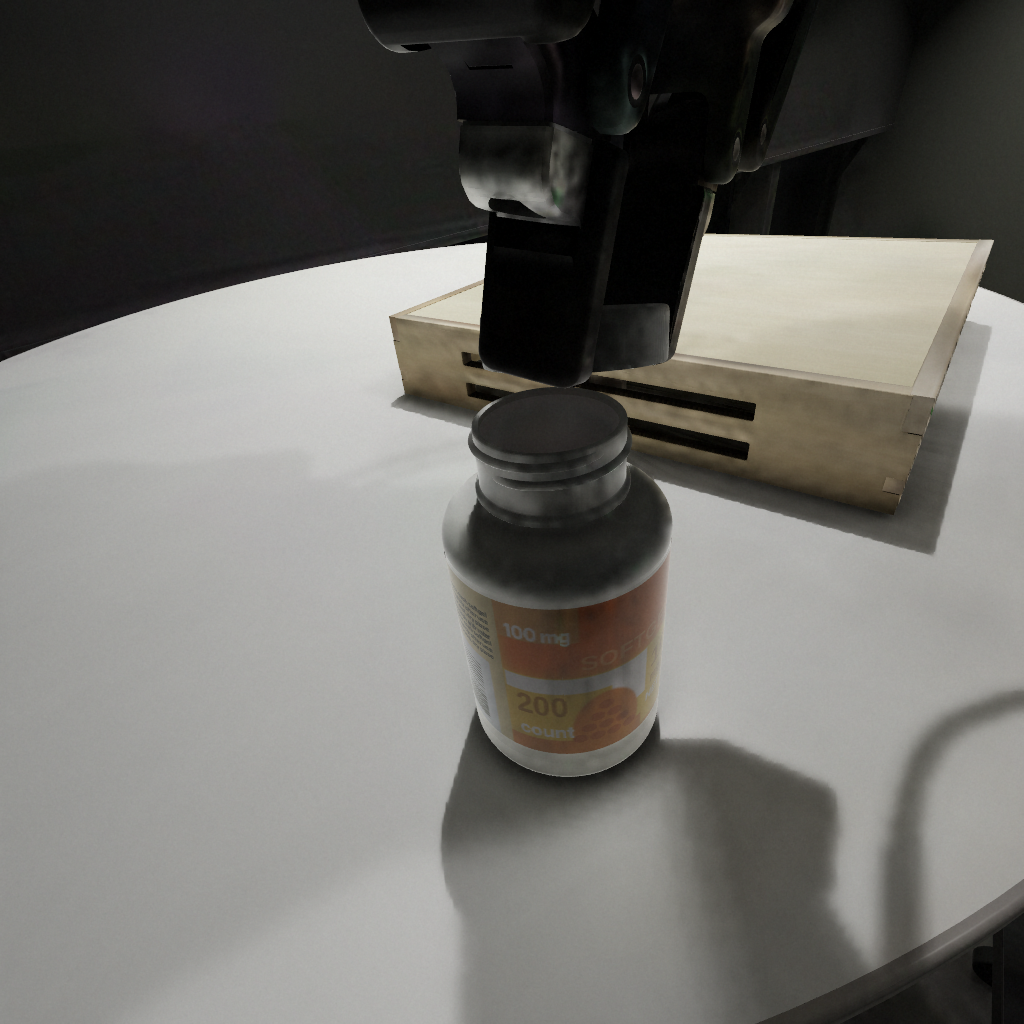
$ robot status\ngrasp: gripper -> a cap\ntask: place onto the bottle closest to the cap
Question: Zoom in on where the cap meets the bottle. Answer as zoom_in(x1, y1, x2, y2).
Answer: zoom_in(380, 240, 740, 600)
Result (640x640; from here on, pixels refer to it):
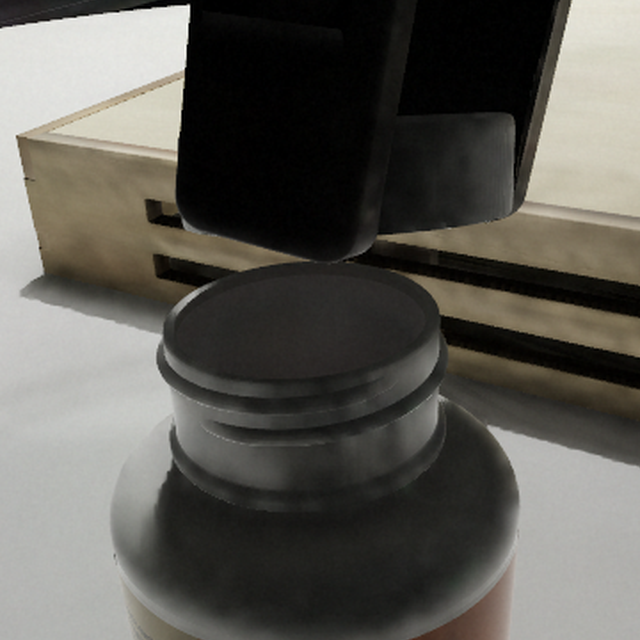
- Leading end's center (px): (344, 216)
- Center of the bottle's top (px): (299, 315)
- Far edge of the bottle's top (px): (298, 259)
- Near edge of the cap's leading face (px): (350, 237)
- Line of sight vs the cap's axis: 84°
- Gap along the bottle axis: 10 mm
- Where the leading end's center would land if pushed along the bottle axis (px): (346, 289)
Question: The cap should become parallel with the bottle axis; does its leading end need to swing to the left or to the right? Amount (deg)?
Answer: Right, 1°
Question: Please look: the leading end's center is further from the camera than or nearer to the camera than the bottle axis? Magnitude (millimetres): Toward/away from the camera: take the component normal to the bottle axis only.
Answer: Further, 7 mm
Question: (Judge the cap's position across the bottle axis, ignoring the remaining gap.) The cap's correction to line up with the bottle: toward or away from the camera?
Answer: Toward
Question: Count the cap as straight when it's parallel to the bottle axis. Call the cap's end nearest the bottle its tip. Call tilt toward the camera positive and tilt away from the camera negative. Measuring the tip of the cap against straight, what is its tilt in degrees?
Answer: +14°
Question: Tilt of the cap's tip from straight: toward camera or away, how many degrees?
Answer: Toward, 14°
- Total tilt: 15°
